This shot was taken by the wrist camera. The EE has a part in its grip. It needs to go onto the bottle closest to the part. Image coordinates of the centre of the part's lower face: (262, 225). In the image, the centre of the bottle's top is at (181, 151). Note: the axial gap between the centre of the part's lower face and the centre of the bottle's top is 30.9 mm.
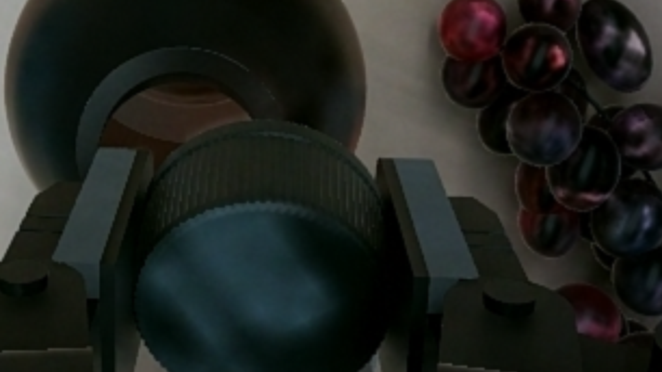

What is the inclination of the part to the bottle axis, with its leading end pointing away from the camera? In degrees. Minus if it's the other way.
-13.2
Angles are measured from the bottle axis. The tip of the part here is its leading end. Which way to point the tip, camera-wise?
Away from the camera.
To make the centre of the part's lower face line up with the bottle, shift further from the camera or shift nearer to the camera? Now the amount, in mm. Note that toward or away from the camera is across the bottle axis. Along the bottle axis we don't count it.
nearer, 0.7 mm
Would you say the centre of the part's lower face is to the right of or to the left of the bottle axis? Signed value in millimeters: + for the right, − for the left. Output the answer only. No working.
+10.8
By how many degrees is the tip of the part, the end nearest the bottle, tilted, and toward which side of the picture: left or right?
3.8° to the right
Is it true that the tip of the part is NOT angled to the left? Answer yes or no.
yes
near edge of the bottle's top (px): (176, 47)
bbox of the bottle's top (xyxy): [76, 48, 287, 250]
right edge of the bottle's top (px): (288, 147)
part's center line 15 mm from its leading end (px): (261, 298)
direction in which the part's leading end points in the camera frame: [0.06, -0.47, 0.88]
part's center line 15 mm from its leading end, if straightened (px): (269, 271)
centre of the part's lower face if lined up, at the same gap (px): (177, 223)
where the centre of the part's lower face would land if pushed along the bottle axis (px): (253, 153)
